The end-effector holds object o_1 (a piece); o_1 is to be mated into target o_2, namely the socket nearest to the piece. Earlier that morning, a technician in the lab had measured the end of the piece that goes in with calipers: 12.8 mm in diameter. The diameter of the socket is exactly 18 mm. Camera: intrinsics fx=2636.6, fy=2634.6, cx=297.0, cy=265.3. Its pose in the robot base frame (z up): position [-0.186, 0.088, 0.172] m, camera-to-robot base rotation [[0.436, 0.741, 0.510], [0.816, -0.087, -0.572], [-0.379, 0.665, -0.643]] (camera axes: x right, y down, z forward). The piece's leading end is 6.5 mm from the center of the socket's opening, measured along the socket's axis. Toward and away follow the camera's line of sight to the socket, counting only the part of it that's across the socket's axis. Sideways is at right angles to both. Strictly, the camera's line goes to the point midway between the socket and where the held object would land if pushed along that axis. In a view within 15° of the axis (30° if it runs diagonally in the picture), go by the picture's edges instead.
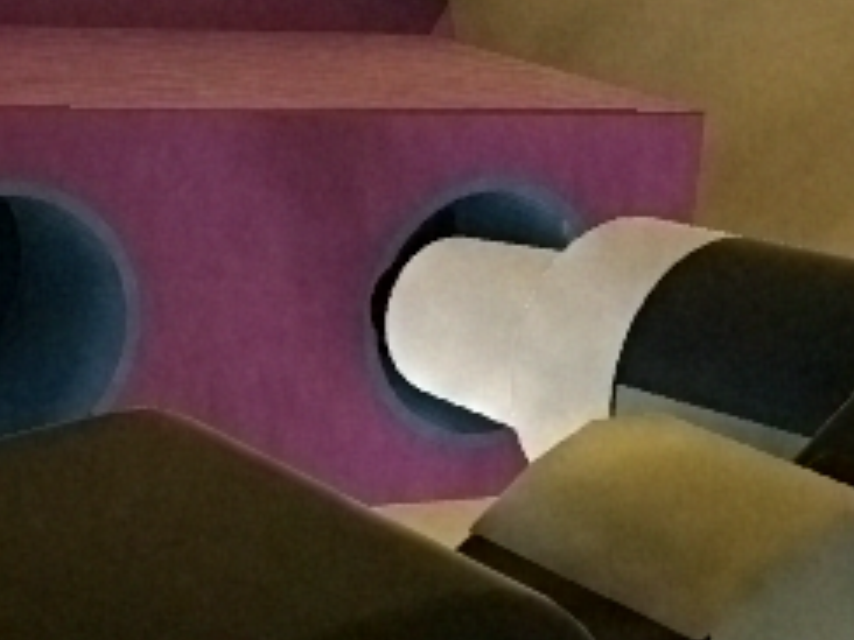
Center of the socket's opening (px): [486, 313]
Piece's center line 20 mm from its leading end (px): [592, 354]
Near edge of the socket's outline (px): [389, 268]
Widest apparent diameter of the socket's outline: 250 px
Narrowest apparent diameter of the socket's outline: 207 px
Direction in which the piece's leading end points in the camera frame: [-0.60, -0.16, 0.79]
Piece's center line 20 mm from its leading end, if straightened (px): [546, 372]
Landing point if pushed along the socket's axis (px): [345, 278]
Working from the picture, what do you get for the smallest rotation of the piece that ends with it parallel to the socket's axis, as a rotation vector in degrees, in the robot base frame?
[10, -1, 4]
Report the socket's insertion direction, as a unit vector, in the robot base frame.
[0.09, -0.84, -0.53]
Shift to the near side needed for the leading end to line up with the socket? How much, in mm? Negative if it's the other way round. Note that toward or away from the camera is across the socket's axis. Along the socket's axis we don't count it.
-12.0
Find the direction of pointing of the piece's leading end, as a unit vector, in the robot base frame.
[0.02, -0.92, -0.38]
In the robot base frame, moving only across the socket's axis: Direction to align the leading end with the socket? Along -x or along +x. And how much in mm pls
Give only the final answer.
9.4 mm +x
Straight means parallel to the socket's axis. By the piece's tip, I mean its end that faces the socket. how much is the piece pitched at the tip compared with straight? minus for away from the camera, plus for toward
+8.2°
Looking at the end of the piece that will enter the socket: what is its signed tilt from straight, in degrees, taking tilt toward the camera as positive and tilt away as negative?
8.2°
